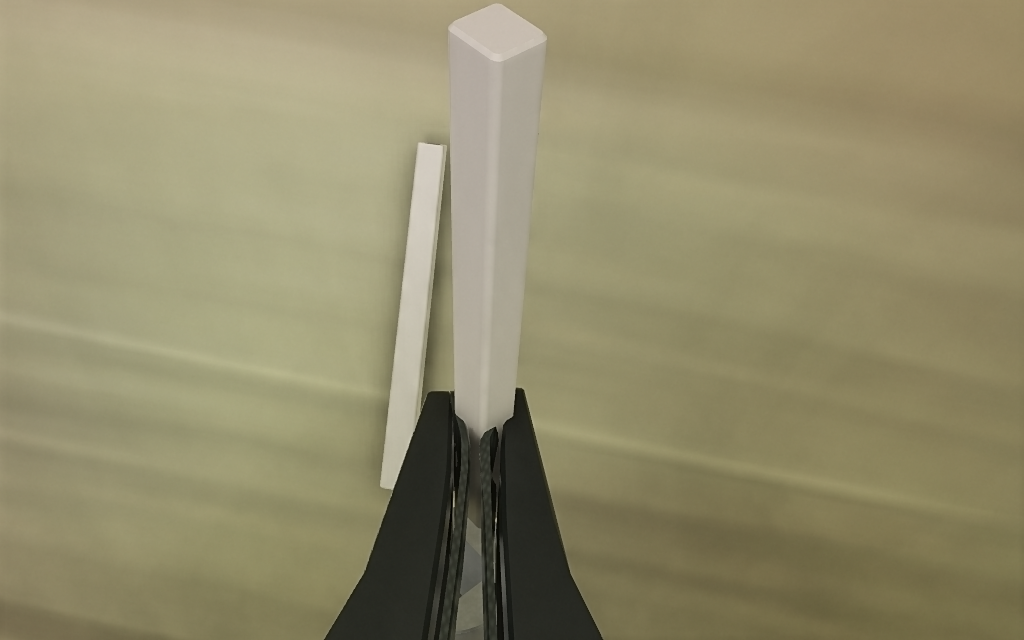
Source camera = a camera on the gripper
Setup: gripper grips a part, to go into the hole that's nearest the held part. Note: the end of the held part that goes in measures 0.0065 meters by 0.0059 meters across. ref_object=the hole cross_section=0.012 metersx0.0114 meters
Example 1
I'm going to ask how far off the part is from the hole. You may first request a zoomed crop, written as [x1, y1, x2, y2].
[340, 270, 710, 640]
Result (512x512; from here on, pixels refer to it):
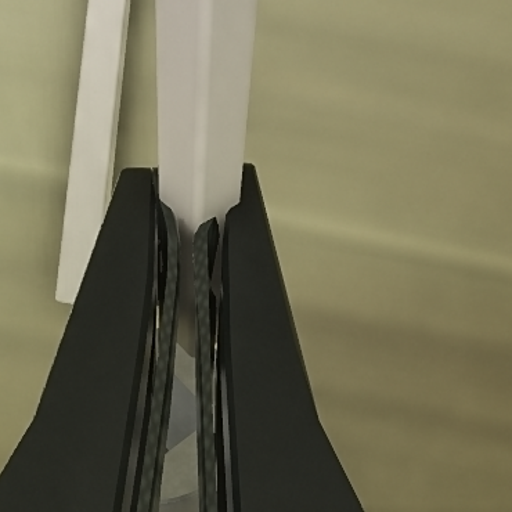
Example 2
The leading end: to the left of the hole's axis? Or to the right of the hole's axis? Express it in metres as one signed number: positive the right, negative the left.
0.005
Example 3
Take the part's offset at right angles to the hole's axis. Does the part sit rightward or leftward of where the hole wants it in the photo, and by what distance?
Rightward, 5 mm
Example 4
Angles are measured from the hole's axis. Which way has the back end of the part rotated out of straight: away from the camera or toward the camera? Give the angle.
Toward the camera, 3°
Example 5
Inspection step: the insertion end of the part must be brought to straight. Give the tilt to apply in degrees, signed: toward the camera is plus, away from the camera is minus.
3°
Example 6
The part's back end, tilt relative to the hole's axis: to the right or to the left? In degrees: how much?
0 degrees
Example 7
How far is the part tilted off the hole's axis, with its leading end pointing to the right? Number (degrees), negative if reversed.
0
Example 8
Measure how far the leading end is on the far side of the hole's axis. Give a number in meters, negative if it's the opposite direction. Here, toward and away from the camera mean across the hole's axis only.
-0.006
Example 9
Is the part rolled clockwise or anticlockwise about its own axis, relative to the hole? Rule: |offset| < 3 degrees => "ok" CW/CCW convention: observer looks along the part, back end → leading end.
ok
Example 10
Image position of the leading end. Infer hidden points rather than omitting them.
(194, 328)
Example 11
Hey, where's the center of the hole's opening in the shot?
(152, 409)
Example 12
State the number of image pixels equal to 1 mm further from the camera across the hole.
6.7
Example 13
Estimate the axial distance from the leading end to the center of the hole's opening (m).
0.029
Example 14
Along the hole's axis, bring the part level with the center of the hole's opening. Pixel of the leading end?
(188, 453)
